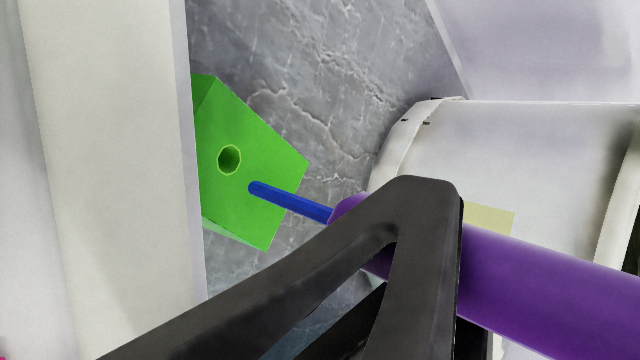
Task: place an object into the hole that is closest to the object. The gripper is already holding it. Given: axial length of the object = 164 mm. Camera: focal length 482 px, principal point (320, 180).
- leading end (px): (251, 186)
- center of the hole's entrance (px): (229, 159)
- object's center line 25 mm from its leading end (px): (298, 205)
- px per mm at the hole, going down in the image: 2.9
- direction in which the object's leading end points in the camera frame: [-0.66, -0.21, 0.72]
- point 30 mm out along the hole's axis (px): (291, 175)
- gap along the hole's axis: 14 mm
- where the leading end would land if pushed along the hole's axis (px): (223, 178)

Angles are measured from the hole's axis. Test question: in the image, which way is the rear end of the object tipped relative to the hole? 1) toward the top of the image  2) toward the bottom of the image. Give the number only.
2

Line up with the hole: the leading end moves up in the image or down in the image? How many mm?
7 mm up

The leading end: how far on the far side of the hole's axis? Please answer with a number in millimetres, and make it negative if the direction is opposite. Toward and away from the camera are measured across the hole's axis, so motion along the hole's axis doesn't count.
0

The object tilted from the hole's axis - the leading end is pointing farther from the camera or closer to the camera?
farther

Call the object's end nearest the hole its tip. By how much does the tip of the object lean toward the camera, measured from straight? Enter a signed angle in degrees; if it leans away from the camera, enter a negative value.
-8.0°
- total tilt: 8.5°
